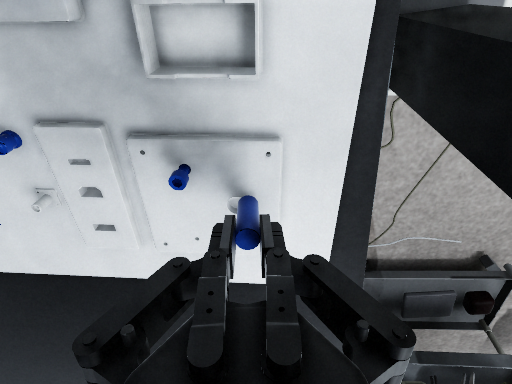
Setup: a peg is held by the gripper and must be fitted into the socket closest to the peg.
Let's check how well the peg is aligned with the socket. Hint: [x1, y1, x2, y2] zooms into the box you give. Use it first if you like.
[190, 180, 290, 280]
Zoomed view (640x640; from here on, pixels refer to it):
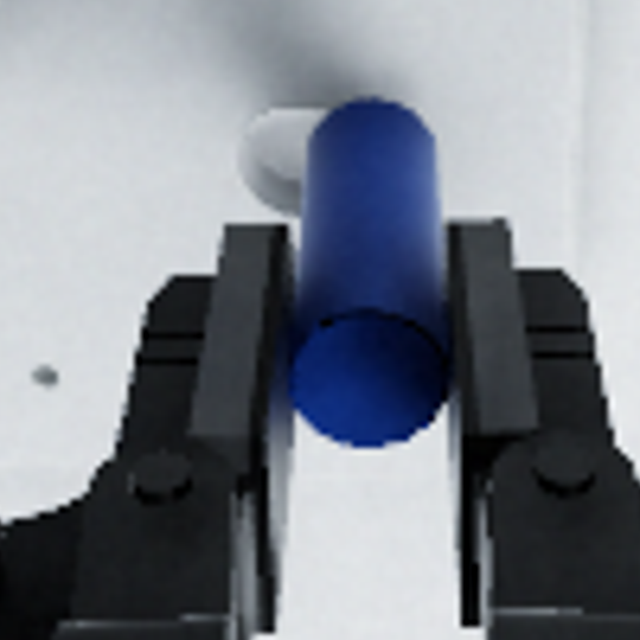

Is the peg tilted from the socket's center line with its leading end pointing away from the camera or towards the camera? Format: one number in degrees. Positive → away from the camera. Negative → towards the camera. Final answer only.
11

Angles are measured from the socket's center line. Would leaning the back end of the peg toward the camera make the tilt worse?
Yes

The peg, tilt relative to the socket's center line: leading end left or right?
Left

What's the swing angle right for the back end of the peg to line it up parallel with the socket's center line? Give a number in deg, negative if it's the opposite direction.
-3

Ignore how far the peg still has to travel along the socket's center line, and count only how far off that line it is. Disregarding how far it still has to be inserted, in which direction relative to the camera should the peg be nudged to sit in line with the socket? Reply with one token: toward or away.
away

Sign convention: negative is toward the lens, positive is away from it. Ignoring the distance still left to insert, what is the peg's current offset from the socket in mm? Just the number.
-5
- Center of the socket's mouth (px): (305, 164)
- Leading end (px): (371, 156)
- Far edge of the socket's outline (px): (297, 218)
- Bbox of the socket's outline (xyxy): [236, 108, 374, 218]
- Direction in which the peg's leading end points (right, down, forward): [-0.02, -0.41, 0.91]
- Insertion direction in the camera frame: [0.06, -0.56, 0.82]
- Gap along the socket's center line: 3 mm
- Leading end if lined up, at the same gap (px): (302, 180)
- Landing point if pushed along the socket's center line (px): (374, 140)
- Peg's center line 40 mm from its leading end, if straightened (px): (338, 387)
